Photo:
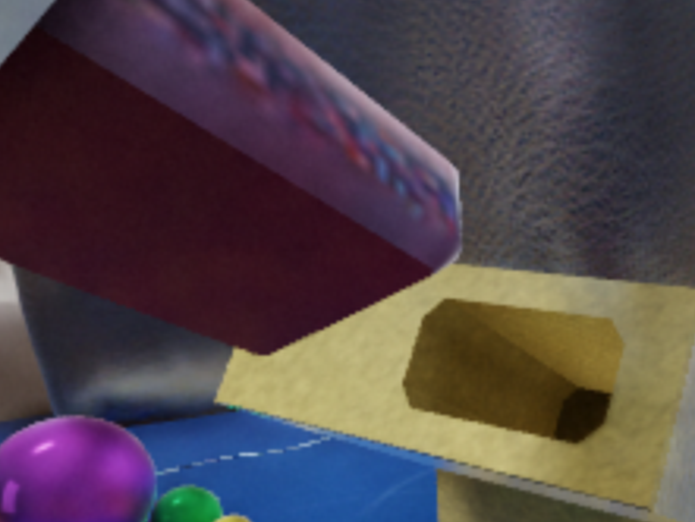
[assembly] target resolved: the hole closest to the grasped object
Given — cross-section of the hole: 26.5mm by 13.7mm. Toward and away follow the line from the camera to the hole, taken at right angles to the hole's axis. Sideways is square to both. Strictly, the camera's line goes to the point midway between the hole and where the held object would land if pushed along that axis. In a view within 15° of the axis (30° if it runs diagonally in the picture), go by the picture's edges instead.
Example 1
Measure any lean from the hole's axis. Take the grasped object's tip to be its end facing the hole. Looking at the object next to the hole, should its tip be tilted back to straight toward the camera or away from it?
Its tip should be tilted back away from the camera.

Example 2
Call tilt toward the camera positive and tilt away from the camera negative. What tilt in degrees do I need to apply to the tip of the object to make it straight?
-8.9°

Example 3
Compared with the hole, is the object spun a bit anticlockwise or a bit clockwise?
anticlockwise

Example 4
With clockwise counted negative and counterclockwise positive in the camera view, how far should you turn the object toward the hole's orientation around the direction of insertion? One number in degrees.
-24.8°

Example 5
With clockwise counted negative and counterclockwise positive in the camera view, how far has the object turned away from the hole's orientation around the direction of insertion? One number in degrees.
+24.8°

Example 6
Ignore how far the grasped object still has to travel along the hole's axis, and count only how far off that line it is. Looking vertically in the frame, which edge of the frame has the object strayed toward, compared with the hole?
The top edge
